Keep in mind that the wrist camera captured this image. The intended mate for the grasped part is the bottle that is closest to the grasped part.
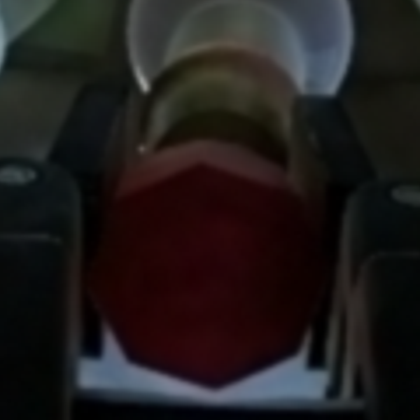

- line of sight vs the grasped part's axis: 16 degrees
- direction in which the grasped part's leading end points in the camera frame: [-0.02, -0.01, 1.00]
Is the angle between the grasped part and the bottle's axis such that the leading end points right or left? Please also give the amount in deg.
left, 3 degrees
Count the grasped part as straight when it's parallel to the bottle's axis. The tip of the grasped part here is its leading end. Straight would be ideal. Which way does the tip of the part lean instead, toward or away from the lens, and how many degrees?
Away from the lens, 9°
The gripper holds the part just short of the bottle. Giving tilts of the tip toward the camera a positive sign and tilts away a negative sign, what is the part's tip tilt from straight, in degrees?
-9°
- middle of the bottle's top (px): [218, 174]
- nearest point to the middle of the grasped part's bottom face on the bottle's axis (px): [208, 238]
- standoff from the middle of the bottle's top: 20.7 mm
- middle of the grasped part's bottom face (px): [207, 241]
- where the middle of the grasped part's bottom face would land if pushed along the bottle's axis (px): [217, 178]
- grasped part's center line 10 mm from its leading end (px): [208, 267]
